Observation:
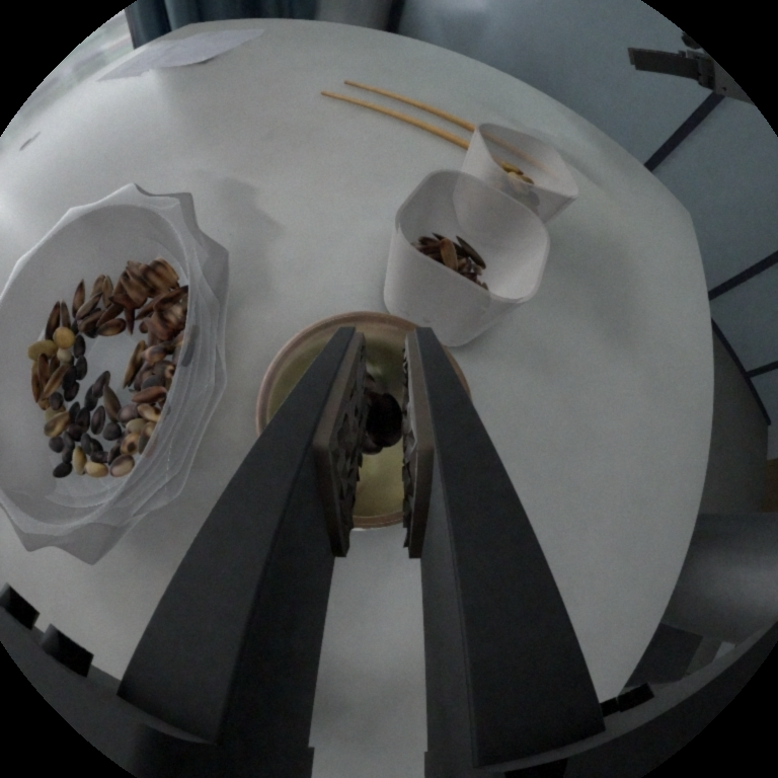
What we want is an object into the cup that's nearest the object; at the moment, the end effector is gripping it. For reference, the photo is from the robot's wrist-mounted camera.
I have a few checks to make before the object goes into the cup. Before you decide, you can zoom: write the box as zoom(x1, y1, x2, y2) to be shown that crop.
zoom(140, 270, 540, 670)
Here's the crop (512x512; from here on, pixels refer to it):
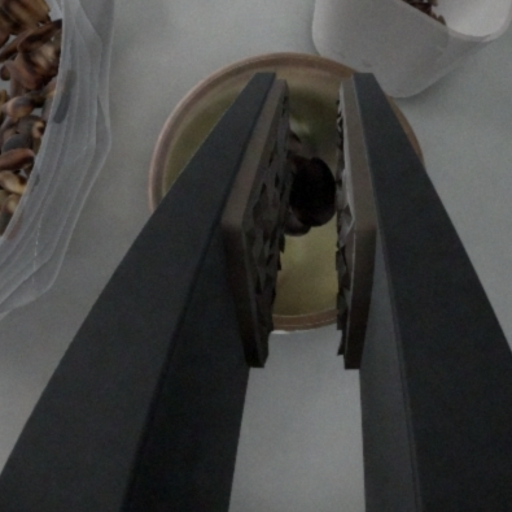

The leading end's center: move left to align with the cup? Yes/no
yes

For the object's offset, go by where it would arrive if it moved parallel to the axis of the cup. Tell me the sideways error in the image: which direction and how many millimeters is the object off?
Right, 4 mm

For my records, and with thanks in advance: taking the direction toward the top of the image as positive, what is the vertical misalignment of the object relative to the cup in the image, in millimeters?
-2 mm

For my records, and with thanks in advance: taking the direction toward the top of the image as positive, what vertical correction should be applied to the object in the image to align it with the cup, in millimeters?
+2 mm

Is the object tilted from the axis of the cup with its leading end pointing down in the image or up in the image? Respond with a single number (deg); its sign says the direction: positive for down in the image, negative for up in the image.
-9

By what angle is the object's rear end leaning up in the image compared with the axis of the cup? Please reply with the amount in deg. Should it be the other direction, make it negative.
-9

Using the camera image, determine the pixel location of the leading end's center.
(314, 191)

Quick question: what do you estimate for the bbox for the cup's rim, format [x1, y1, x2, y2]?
[158, 59, 419, 320]

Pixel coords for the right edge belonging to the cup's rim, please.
(420, 186)

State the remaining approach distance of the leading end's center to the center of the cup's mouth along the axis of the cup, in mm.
Unclear when looking along the axis: roughly 2 to 13 mm. A side view would help.

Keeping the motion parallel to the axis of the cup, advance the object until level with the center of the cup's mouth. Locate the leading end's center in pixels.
(312, 194)
